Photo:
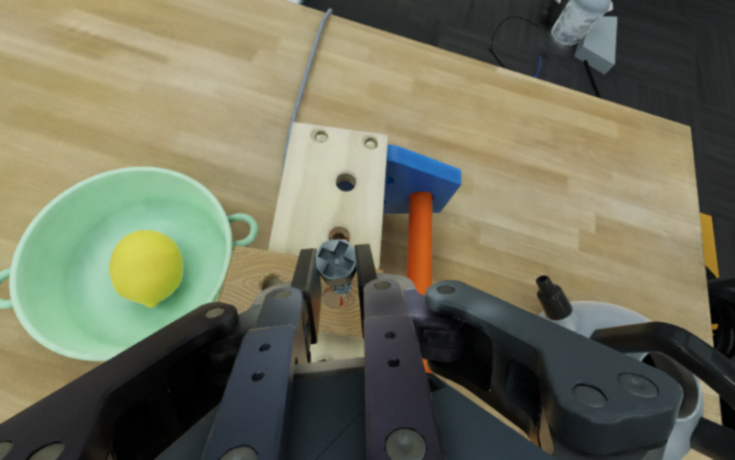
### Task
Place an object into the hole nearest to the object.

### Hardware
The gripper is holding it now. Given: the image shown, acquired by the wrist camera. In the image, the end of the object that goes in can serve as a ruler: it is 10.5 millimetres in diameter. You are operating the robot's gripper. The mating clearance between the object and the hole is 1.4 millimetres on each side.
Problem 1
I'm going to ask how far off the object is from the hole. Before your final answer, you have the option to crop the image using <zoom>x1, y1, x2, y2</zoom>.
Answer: <zoom>280, 230, 380, 330</zoom>
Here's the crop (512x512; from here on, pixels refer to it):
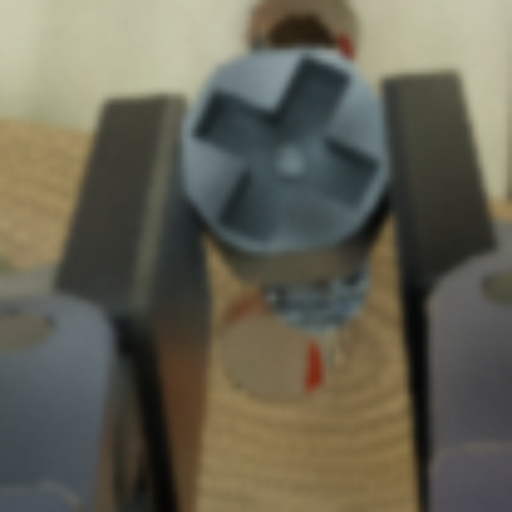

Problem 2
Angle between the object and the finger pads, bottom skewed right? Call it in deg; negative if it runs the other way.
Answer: 0

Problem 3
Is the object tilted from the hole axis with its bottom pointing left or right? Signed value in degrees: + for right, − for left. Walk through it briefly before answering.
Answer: Bottom at [319, 295]
50 mm back along its center line: [287, 156]
If it were straight, that would be at [351, 161]
The difference has a component of 63.9 px left
At about 12.43 px/mm, that's 63.9 / 12.43 = 5.1 mm
Its tail end leans asin(5.1 / 50) = 6° that way, so its bottom points right
Final answer: 6

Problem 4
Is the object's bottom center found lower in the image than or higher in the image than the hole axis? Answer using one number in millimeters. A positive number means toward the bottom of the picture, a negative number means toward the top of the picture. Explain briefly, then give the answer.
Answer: Bottom at [319, 295], hole at [279, 339]
Gap along the axis ≈ 10.8 mm
Pushed straight in, it lands at [314, 316]
Its miss has a component of 23.3 px toward the top of the picture
Scale that way ≈ 8.94 px/mm
Offset = 23.3 / 8.94 = 2.6 mm
Final answer: -2.6

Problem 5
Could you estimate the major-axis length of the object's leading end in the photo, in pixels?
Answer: 80 px

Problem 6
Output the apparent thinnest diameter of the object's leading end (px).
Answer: 77 px

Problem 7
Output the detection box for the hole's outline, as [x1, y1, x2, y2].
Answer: [220, 280, 339, 399]

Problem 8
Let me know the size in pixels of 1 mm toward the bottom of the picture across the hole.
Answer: 9.0

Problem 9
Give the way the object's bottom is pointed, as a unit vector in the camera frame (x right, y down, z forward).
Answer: [-0.01, 0.38, 0.93]

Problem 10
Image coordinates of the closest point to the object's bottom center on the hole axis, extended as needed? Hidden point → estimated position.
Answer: [282, 319]
